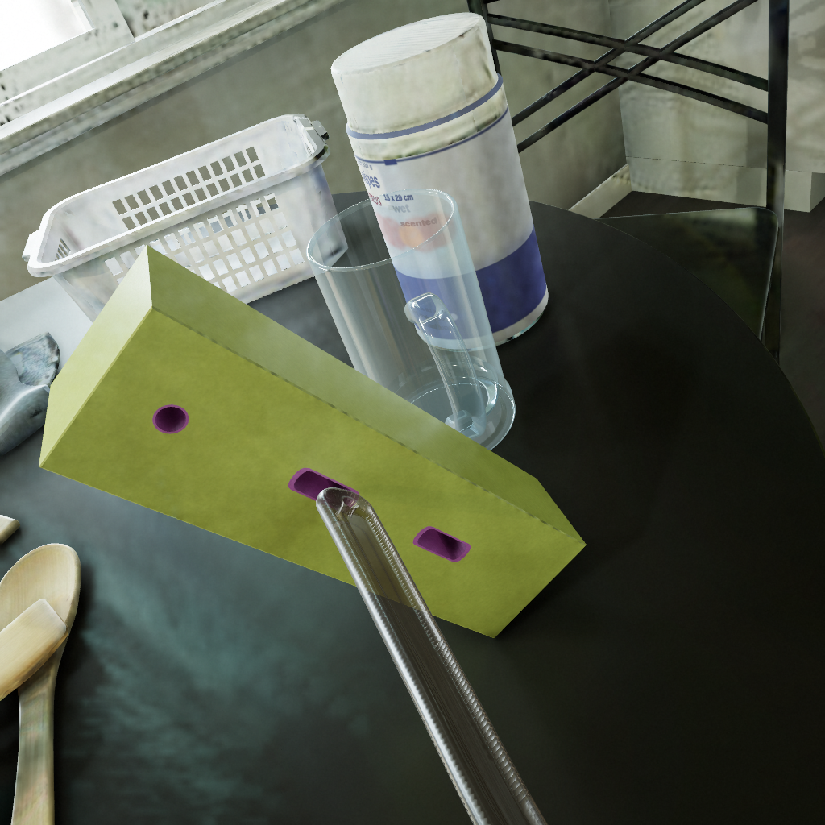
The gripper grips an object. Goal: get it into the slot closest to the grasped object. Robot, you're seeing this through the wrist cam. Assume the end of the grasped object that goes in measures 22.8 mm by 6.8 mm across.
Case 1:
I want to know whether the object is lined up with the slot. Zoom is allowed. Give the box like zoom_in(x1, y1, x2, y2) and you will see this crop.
zoom_in(240, 400, 500, 660)
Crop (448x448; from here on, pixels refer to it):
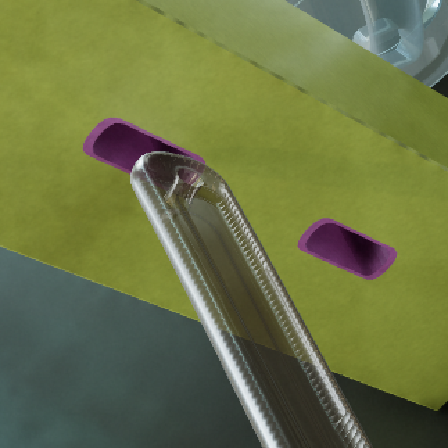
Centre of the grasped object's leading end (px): (167, 161)
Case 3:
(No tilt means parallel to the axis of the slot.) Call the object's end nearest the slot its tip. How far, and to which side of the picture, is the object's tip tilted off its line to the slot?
4° to the left
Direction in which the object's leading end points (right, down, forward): [-0.38, -0.49, 0.78]
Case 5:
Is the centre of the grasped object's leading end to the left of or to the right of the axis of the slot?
Right
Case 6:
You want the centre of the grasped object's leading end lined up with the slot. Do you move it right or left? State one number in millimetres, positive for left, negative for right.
4
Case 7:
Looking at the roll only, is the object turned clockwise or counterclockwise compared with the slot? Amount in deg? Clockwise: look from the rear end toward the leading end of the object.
Counterclockwise, 12°
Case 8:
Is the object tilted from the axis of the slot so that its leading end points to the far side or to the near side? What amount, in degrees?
Far side, 1°
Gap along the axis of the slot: 5 mm
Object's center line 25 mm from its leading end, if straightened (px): (196, 237)
